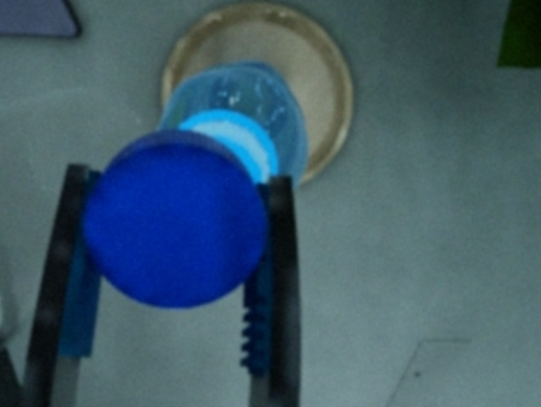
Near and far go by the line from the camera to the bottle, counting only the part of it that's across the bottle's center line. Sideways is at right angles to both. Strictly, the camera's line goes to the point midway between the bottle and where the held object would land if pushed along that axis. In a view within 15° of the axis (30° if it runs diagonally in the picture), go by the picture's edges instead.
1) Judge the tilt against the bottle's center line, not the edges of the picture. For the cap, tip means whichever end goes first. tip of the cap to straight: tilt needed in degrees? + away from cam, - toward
-7°

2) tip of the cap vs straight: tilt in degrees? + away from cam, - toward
+7°

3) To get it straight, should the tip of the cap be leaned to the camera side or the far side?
Lean it 7° to the camera side.

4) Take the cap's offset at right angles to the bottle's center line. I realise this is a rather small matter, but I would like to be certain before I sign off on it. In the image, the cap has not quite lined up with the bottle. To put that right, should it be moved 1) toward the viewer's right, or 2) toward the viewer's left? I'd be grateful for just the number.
1

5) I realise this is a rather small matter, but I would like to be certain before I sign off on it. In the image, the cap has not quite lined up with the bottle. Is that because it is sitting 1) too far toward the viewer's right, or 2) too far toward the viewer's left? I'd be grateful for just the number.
2

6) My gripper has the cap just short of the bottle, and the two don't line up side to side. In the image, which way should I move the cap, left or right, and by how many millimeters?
Right, 6.2 mm

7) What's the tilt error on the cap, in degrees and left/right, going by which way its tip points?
11° left
